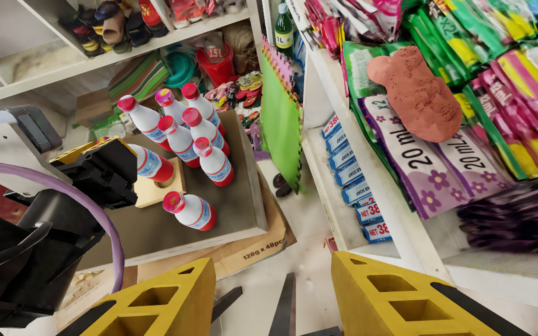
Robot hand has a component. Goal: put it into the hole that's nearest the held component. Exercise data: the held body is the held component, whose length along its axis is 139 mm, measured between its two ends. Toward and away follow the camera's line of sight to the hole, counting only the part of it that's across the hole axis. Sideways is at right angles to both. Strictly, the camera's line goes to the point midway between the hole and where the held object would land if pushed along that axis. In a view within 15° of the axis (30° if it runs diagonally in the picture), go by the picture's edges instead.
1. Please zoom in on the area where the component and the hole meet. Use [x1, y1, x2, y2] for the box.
[110, 130, 210, 230]
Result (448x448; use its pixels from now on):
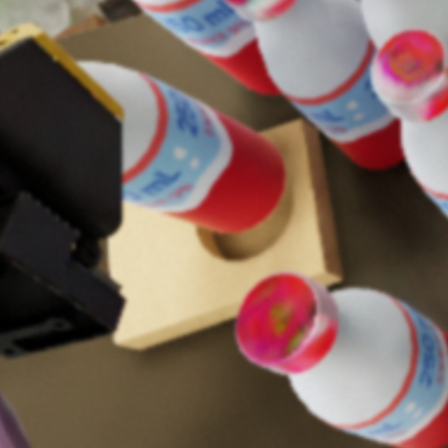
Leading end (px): [241, 184]
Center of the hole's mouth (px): [244, 209]
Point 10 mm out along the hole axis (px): [230, 202]
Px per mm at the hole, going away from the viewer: 1.9
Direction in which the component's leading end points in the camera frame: [0.11, 0.27, 0.96]
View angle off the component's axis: 36°
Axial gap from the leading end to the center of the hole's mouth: 4.4 mm
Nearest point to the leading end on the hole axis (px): [238, 206]
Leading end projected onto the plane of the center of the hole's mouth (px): [247, 187]
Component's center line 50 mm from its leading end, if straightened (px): [166, 143]
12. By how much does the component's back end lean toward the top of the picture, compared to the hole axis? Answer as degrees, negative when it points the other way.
-3
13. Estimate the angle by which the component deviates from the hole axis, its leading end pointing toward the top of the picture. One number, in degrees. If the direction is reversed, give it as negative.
3
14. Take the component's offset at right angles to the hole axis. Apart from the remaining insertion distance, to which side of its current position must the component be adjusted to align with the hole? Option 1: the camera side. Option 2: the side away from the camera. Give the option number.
1
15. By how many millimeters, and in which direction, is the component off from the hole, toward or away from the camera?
5.0 mm away from the camera
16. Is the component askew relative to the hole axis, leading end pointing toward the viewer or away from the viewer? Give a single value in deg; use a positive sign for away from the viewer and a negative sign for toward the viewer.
3
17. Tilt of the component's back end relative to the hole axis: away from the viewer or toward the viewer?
Toward
